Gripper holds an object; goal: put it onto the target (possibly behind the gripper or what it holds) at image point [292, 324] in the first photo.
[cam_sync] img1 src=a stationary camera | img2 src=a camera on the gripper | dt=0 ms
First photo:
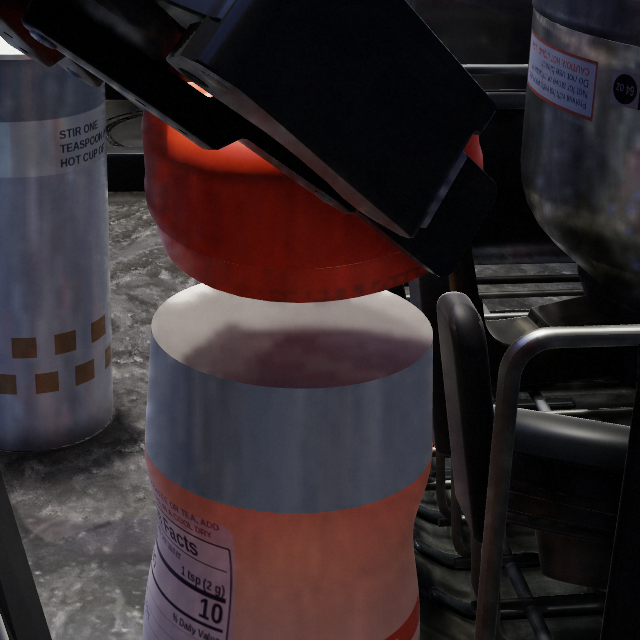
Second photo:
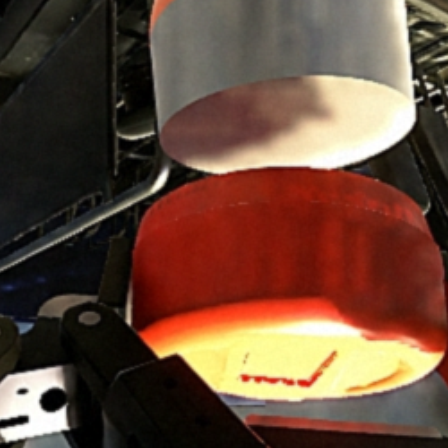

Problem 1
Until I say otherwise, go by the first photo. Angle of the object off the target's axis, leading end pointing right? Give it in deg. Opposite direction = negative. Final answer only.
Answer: 6

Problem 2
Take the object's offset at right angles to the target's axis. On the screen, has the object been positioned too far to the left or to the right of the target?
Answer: It has been positioned too far to the right.

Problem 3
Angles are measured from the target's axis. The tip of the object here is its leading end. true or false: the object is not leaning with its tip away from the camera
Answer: false

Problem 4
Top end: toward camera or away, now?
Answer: toward
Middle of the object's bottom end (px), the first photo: [317, 214]
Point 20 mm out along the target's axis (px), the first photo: [295, 245]
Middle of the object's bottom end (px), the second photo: [275, 239]
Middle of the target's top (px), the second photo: [281, 136]
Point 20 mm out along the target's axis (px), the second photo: [288, 207]
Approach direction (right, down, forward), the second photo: [-0.01, -0.95, 0.32]
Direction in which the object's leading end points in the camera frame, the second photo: [0.07, -0.86, 0.50]
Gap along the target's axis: 27.6 mm
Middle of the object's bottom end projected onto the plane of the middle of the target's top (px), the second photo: [267, 142]
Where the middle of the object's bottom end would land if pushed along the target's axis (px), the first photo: [313, 325]

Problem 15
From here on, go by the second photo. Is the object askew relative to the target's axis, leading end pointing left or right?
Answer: Right

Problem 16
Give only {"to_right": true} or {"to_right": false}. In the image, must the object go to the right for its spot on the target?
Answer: {"to_right": true}

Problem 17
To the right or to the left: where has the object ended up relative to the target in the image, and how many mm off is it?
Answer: To the left, 3.9 mm
